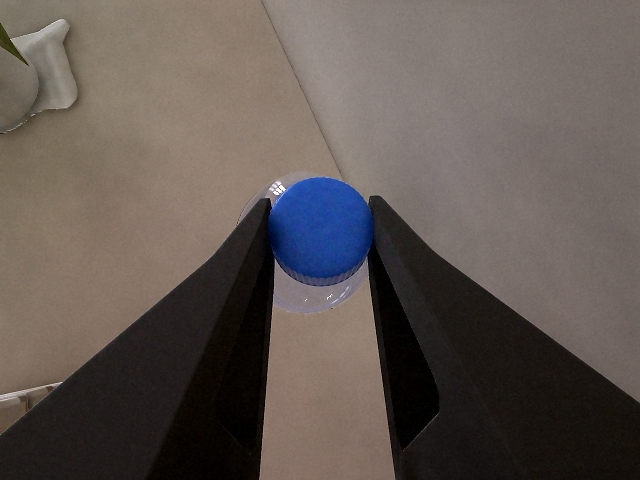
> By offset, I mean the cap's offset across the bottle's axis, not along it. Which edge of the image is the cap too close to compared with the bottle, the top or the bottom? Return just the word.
bottom
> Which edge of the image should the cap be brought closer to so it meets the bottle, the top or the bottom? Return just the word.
top
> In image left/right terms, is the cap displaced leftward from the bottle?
No
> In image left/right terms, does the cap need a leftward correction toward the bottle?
Yes
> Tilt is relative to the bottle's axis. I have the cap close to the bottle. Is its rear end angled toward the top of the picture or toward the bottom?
Top
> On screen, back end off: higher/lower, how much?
Higher, 3°
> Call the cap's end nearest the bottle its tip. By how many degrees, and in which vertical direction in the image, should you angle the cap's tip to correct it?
3° up
